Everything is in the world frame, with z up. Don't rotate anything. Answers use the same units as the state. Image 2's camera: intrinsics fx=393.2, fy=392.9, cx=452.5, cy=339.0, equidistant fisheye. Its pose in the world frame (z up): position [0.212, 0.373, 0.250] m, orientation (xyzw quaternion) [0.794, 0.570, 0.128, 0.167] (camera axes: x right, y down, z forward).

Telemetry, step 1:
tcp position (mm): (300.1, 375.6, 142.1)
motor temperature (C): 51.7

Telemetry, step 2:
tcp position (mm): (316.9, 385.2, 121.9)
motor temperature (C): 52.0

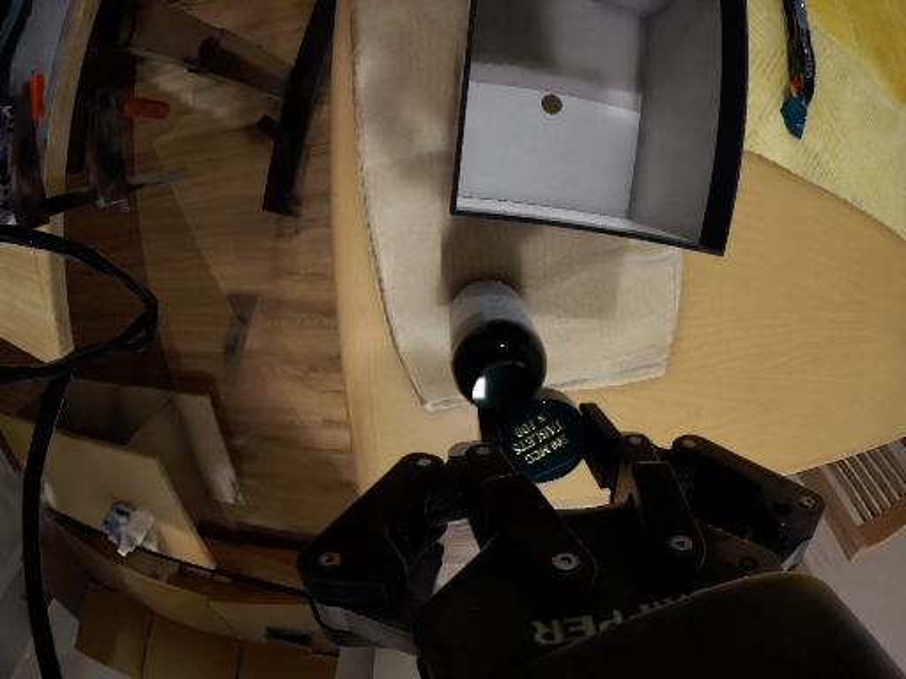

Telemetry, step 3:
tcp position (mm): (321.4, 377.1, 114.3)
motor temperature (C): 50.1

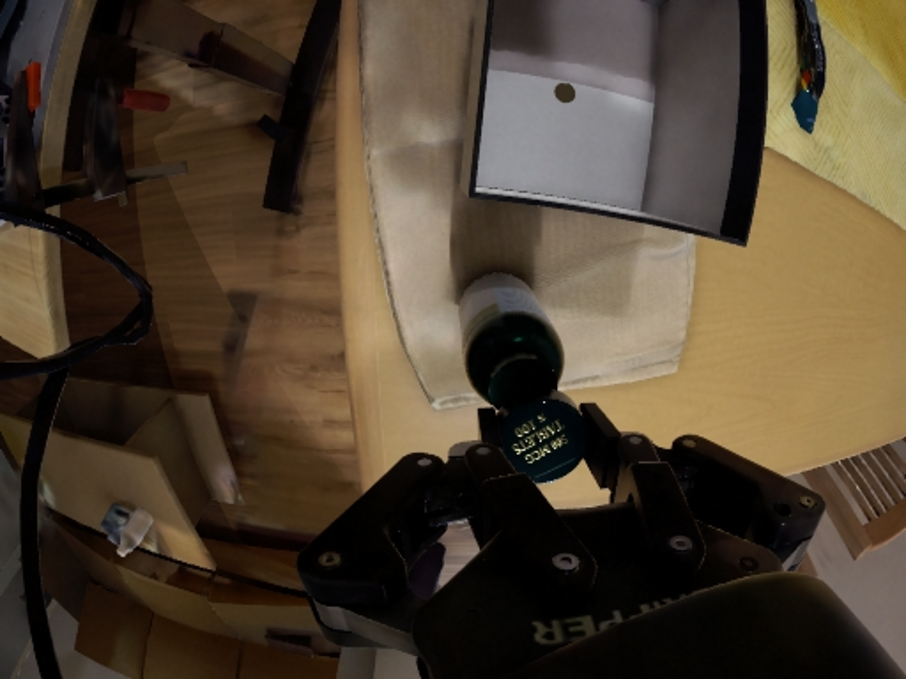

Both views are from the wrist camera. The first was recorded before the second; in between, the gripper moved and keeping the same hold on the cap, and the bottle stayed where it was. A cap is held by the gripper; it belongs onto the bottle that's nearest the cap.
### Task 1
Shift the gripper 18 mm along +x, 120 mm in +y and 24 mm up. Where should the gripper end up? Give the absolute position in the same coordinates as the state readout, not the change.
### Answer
(339.4, 497.1, 138.3)
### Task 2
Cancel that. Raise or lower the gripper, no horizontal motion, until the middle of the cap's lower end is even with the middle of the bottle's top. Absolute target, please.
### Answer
(321.4, 377.1, 105.3)
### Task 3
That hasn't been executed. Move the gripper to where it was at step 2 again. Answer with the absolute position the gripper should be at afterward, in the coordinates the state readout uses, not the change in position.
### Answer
(316.9, 385.2, 121.9)
